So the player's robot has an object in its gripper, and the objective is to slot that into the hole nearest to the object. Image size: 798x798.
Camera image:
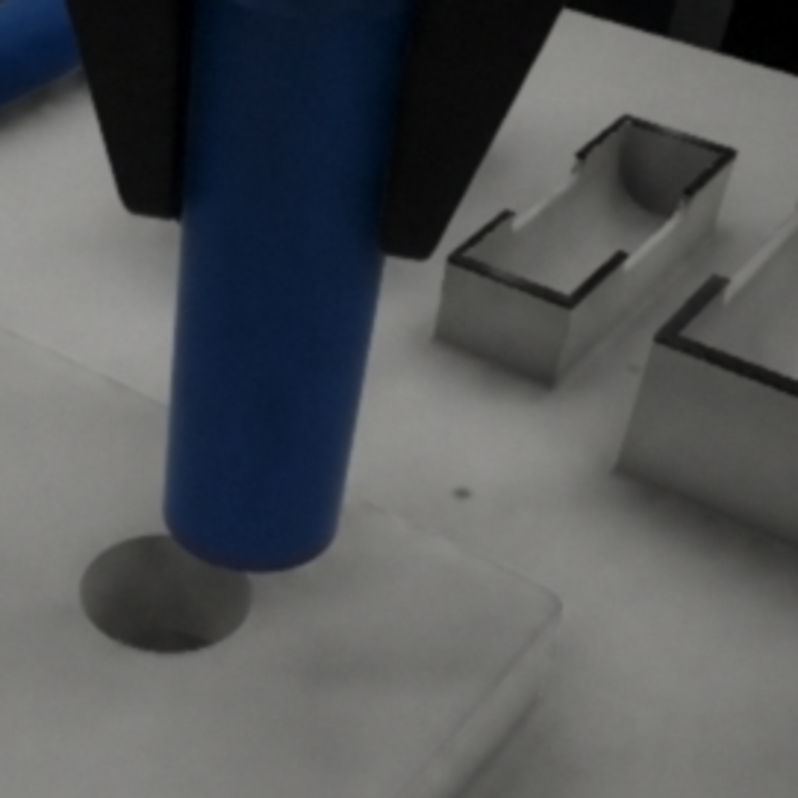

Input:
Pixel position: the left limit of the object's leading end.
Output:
(161, 509)
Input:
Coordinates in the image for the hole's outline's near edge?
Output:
(160, 651)
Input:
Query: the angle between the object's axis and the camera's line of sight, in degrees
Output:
49
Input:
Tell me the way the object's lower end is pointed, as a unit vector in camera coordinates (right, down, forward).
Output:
[-0.03, 0.72, 0.70]
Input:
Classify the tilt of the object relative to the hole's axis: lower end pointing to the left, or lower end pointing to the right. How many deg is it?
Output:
1° left
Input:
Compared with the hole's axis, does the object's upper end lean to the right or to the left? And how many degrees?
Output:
1° right
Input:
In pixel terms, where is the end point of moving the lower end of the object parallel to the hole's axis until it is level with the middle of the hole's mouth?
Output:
(240, 617)
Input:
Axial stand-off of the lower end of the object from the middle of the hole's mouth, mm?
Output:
13 mm
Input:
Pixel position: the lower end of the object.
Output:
(250, 516)
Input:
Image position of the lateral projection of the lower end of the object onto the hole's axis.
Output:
(170, 489)
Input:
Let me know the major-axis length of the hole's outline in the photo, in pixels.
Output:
172
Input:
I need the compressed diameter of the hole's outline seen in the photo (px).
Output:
116
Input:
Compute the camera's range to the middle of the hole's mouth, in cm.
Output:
14.7 cm
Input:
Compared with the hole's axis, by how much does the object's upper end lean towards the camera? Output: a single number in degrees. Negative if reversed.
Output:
1
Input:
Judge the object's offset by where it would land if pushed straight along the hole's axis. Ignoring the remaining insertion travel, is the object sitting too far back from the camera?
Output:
No.
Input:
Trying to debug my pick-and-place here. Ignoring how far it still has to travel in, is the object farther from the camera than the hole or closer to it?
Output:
Closer
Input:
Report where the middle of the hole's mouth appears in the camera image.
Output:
(166, 590)
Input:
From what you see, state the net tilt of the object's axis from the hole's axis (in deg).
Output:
1
